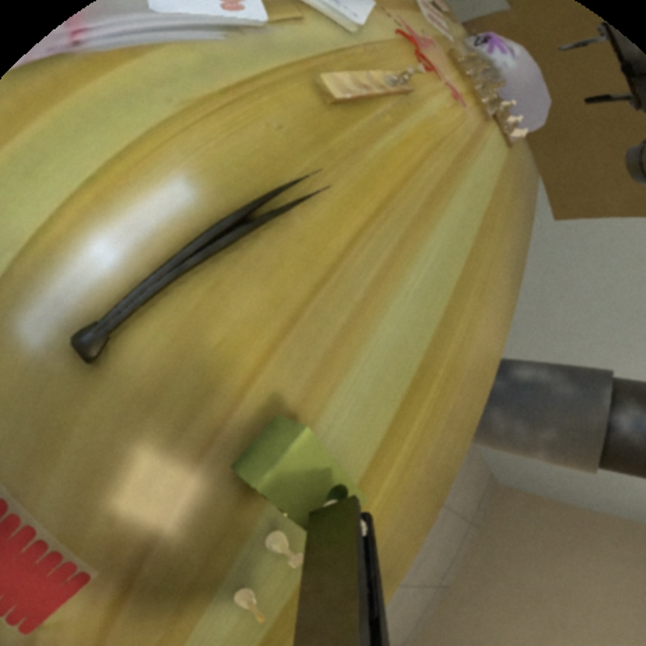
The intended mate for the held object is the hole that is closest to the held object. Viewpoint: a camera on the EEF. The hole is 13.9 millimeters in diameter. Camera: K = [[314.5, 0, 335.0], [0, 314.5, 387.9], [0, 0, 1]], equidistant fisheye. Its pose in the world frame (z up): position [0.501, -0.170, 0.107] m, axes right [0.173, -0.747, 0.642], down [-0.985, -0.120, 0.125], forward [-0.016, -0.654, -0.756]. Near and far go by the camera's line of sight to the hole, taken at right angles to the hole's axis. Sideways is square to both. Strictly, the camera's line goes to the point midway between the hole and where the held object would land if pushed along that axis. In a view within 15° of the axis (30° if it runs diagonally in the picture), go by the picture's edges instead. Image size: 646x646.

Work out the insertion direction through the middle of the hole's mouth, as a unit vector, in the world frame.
[0.00, 0.00, -1.00]
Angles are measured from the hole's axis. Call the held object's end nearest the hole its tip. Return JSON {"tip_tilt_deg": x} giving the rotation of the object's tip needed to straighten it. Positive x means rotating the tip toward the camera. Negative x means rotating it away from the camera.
{"tip_tilt_deg": 8}
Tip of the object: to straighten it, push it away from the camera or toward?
Toward
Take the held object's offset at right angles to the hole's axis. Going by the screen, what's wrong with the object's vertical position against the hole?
It's low
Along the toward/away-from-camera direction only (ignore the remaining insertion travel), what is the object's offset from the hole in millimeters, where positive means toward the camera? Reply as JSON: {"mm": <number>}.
{"mm": 2.0}
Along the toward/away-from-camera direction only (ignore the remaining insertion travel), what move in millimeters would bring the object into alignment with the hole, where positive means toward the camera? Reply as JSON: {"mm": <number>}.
{"mm": -2.0}
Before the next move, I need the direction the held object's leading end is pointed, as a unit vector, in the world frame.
[-0.07, -0.12, -0.99]
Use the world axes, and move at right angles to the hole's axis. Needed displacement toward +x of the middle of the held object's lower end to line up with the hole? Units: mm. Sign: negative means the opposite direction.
5.4
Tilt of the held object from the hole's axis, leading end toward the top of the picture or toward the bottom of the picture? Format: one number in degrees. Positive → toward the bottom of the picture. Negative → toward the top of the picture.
0
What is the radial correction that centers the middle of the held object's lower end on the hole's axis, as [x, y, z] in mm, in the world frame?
[5.4, -5.4, 0.0]
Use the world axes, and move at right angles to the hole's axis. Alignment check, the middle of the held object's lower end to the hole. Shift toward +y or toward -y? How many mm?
-y, 5.4 mm
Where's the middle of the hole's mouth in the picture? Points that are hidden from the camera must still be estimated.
[337, 497]
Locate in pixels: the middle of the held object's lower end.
[331, 511]
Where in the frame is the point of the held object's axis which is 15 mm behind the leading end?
[350, 523]
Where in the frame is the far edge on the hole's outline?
[345, 502]
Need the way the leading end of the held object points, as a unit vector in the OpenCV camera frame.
[-0.56, -0.04, 0.83]
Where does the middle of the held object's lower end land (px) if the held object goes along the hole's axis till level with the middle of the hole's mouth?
[326, 508]
